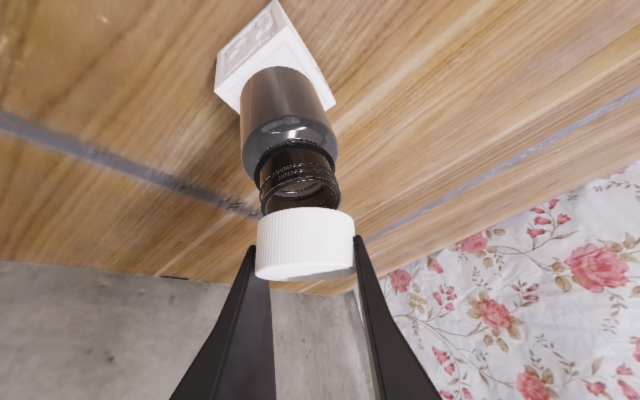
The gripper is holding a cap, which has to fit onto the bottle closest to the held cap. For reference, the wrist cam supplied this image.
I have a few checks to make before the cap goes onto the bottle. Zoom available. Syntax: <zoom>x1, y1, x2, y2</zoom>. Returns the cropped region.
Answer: <zoom>250, 160, 400, 310</zoom>
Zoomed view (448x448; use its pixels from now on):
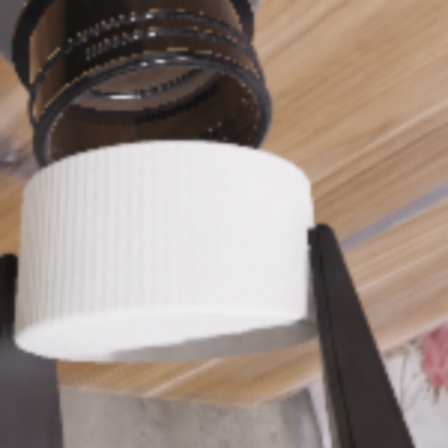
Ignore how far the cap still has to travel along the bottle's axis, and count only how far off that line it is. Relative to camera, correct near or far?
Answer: Near
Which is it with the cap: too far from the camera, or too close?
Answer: Too far from the camera, 2.2 mm.
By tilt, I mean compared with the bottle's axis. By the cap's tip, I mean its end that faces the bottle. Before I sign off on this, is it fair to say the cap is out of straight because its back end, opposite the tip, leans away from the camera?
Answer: Yes
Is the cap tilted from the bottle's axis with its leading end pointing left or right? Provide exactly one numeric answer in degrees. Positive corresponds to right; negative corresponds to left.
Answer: 10
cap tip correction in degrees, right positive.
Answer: -10
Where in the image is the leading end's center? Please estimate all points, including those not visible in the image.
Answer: [168, 198]
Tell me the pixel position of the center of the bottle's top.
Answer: [157, 142]
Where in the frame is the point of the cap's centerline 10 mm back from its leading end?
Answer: [170, 273]
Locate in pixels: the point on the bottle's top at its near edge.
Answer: [140, 62]
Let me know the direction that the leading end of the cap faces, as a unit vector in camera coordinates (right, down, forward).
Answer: [-0.05, -0.90, 0.44]
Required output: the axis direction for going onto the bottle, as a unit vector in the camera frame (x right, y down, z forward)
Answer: [-0.22, -0.78, 0.59]
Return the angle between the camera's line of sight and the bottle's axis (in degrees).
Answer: 55
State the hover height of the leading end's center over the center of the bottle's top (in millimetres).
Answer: 7.6
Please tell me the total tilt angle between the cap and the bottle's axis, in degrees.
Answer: 15
